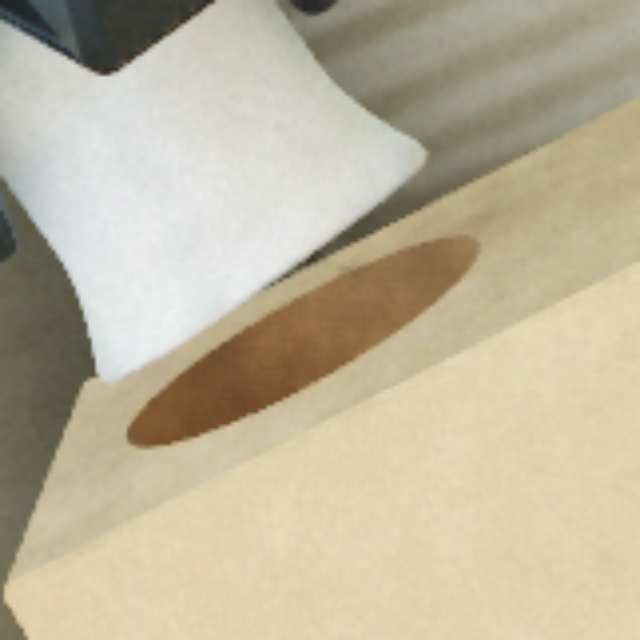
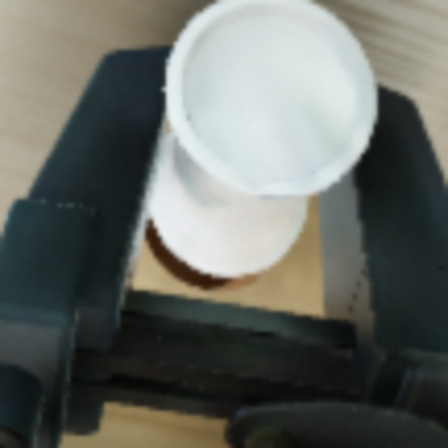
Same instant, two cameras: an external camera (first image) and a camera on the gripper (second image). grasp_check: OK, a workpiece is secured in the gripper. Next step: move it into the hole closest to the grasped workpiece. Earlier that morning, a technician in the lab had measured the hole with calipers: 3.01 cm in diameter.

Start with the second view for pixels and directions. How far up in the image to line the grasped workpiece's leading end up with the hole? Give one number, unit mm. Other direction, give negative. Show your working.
Leading end at [228, 189], hole at [218, 202]
Gap along the axis ≈ 5.4 mm
Pushed straight in, it lands at [223, 192]
Its miss has a component of 10.1 px up in the image
Scale that way ≈ 5.65 px/mm
Offset = 10.1 / 5.65 = 1.8 mm
Answer: -1.8

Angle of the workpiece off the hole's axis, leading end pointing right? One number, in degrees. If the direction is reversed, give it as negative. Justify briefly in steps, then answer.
Leading end at [228, 189]
50 mm back along its center line: [270, 92]
If it were straight, that would be at [290, 154]
The difference has a component of 18.0 px left
At about 7.1 px/mm, that's 18.0 / 7.1 = 2.5 mm
Its rear end leans asin(2.5 / 50) = 3° that way, so its leading end points right
Answer: 3

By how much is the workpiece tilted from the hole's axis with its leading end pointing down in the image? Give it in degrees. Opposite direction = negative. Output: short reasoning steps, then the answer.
Leading end at [228, 189]
50 mm back along its center line: [270, 92]
If it were straight, that would be at [290, 154]
The difference has a component of 62.6 px up in the image
At about 7.48 px/mm, that's 62.6 / 7.48 = 8.4 mm
Its rear end leans asin(8.4 / 50) = 10° that way, so its leading end points down in the image
Answer: 10
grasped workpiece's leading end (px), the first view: [268, 272]
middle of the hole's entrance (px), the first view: [303, 340]
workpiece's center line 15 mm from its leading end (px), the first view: [151, 107]
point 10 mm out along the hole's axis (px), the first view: [237, 225]
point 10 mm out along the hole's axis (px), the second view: [227, 198]
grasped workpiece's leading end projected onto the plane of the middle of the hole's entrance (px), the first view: [303, 334]

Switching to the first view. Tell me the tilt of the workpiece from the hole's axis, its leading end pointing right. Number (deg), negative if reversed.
6

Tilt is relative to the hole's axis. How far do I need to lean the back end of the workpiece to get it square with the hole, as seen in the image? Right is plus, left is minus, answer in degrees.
6°
